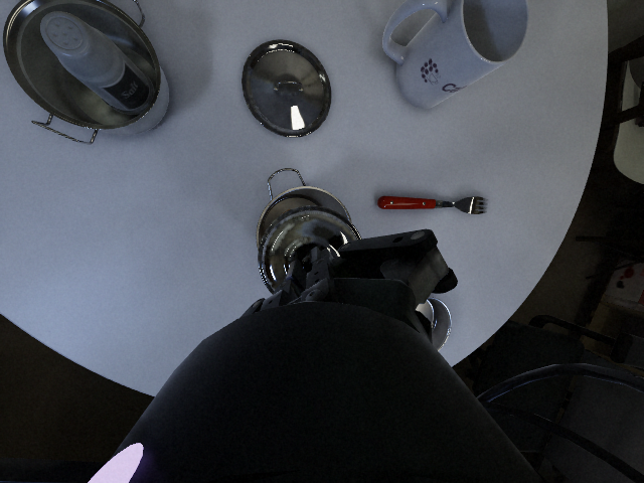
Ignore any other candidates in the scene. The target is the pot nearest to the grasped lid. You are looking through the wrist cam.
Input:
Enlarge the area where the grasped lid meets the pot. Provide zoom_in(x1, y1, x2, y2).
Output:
zoom_in(210, 130, 440, 360)
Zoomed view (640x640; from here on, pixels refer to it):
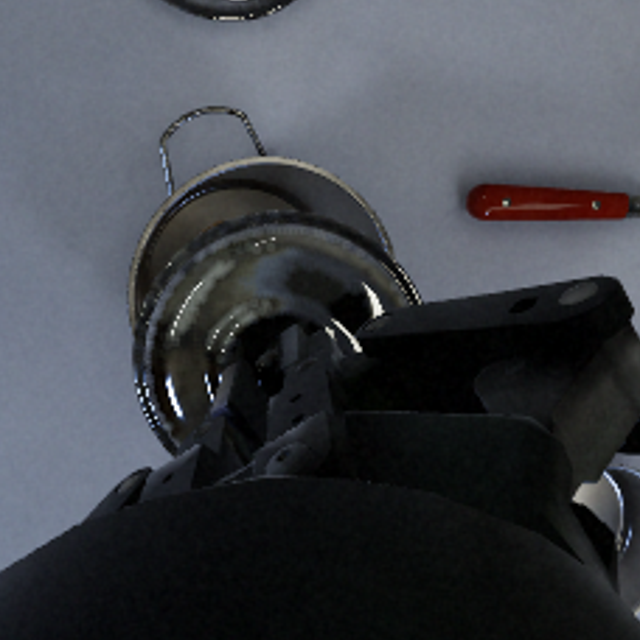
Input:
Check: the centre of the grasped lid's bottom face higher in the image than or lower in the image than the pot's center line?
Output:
Lower
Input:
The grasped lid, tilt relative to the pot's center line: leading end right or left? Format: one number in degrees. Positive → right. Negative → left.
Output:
16
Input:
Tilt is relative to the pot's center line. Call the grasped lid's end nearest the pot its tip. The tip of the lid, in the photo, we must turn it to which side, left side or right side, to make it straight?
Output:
left
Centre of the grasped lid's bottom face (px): [283, 362]
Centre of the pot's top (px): [271, 297]
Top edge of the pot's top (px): [270, 155]
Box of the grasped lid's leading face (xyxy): [132, 210, 434, 504]
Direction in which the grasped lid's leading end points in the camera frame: [0.01, -0.14, 0.99]
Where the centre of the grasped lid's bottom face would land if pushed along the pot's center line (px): [271, 350]
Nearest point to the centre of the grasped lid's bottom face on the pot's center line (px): [283, 304]
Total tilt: 16 degrees
